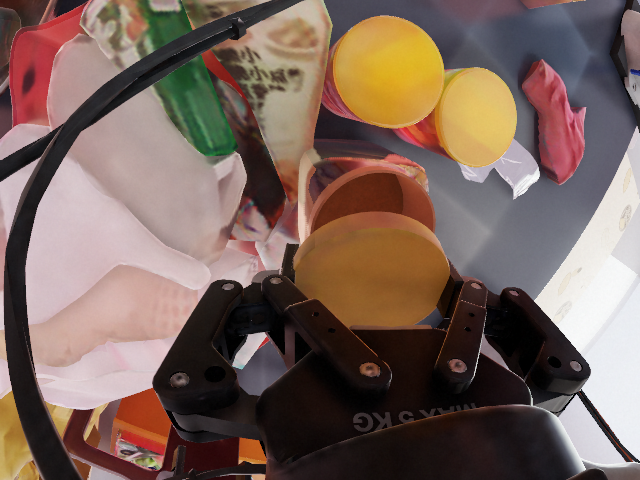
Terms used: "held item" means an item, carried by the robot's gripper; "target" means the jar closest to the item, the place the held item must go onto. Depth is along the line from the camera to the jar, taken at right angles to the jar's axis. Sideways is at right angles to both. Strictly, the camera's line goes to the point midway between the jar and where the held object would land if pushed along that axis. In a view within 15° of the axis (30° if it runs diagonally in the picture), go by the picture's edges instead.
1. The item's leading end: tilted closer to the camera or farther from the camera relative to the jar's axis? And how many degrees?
6° closer

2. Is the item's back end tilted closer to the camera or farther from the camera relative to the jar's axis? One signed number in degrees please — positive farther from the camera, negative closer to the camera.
6

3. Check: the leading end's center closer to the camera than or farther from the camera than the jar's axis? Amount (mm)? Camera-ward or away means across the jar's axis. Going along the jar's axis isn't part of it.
6.0 mm farther

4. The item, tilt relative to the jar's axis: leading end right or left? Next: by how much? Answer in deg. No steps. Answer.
14° right

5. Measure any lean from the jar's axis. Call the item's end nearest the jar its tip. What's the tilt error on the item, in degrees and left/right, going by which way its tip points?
14° right
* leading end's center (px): [369, 277]
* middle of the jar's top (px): [376, 235]
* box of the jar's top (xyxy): [309, 169, 435, 289]
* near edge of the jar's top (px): [344, 180]
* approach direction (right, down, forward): [-0.14, -0.44, 0.89]
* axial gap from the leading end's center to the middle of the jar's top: 21.3 mm
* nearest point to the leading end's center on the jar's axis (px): [389, 253]
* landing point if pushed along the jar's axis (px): [358, 256]
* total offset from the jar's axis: 16.0 mm
